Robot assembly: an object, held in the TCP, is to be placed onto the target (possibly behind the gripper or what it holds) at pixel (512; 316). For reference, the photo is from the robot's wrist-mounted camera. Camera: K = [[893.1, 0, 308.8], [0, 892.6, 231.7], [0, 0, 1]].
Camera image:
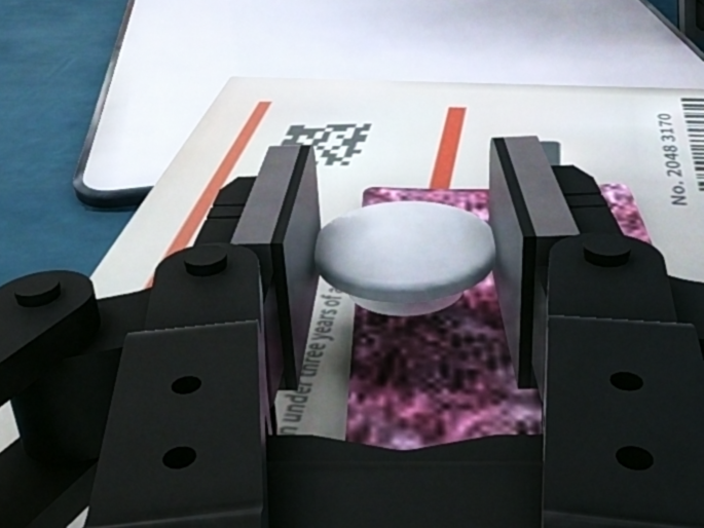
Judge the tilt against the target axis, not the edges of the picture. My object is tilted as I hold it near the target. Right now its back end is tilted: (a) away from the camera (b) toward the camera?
a
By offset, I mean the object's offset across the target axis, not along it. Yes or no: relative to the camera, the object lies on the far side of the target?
No
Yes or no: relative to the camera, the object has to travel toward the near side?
No
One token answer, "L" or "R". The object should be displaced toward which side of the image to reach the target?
R
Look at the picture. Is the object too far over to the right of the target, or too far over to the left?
left
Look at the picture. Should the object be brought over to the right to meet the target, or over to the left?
right
